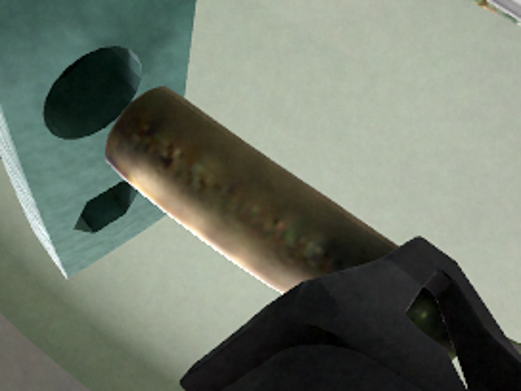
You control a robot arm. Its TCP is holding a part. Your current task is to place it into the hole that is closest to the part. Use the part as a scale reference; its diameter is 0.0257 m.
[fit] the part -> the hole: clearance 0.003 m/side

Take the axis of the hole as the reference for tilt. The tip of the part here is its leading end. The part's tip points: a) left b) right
a
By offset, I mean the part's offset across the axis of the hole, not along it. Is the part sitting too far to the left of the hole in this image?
No
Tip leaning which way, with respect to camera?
Toward the camera.
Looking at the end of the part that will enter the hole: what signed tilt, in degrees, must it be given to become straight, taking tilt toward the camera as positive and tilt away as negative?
-13.0°
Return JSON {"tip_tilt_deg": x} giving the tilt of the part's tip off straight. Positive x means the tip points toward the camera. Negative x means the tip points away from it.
{"tip_tilt_deg": 13.0}
